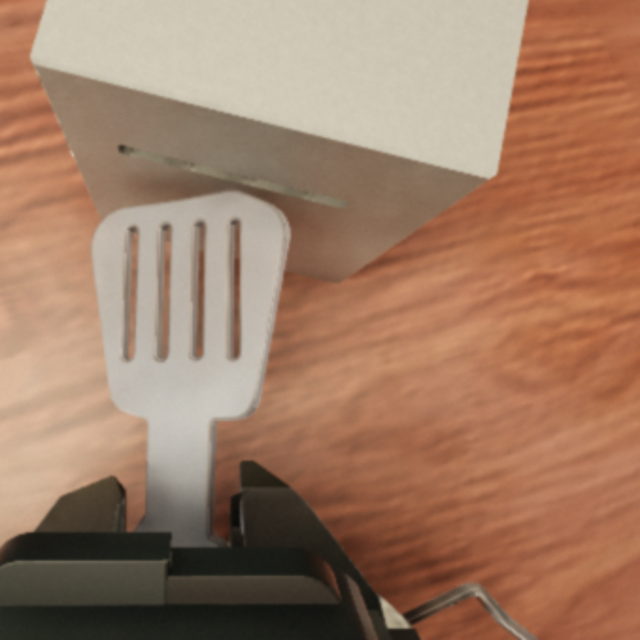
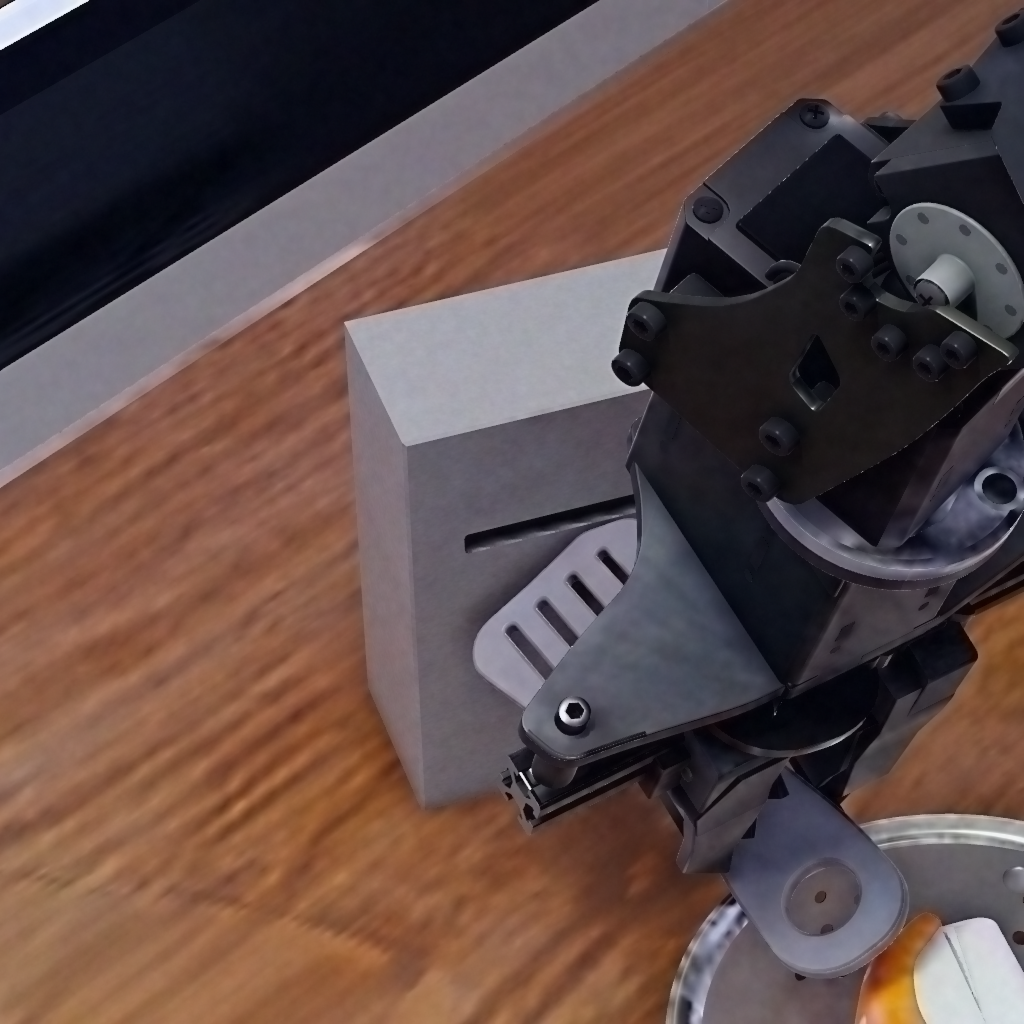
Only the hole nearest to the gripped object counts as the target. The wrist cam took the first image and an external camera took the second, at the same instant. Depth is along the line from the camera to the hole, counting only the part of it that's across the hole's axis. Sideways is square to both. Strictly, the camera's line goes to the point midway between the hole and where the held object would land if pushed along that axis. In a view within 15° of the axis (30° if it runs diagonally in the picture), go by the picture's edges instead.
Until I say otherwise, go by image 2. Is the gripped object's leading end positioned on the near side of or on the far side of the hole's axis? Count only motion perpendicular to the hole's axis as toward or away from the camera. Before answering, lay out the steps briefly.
Image 2: leading end at (540, 573), hole at (575, 517)
Image 1: leading end at (186, 195), hole at (233, 177)
Let g be the gap along the axis, d the offset away from image 2's camera, and s the offset to the right in image 2
s ≈ -9.9 mm
In image 2 it looks 5.7 mm out along the axis: 0.72 g + 0.69 d + 0.01 s = 5.7
In image 1 it looks 5.3 mm out along the axis: 0.95 g + 0.3 d - 0.1 s = 5.3
Solving: g = 2.8 mm, d = 5.5 mm
=> far side
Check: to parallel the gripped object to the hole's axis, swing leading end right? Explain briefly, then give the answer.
Leading end at (540, 573)
50 mm back along its center line: (698, 753)
If it were straight, that would be at (640, 771)
The difference has a component of 60.1 px right
At about 6.06 px/mm, that's 60.1 / 6.06 = 9.9 mm
Its tail end leans asin(9.9 / 50) = 11° that way, so its leading end points left
=> yes
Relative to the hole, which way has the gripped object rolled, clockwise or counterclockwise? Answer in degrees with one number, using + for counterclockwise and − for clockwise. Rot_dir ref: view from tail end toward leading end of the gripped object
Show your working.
Across its leading end, its midline runs from (481, 622) to (598, 523)
Matched to the hole, that would run from (474, 601) to (604, 545)
So it's rolled about 26° counterclockwise
=> +26
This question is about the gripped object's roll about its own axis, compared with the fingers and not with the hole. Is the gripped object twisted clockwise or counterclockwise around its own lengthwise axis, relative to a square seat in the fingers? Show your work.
Across its leading end, its midline runs from (481, 622) to (598, 523)
Square in the fingers, that would run from (474, 602) to (604, 544)
So it's rolled about 25° counterclockwise
=> counterclockwise
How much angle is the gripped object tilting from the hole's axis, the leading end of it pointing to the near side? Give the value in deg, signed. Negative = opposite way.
+5
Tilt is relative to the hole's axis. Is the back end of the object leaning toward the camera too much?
No
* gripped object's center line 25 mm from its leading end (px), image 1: (182, 331)
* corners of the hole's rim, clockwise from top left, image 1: (117, 143), (350, 202), (343, 209), (119, 153)
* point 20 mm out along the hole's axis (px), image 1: (206, 288)
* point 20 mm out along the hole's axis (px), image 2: (614, 593)
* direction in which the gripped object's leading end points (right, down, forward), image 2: [-0.52, -0.58, 0.62]
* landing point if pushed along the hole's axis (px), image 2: (534, 562)
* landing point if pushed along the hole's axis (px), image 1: (189, 181)
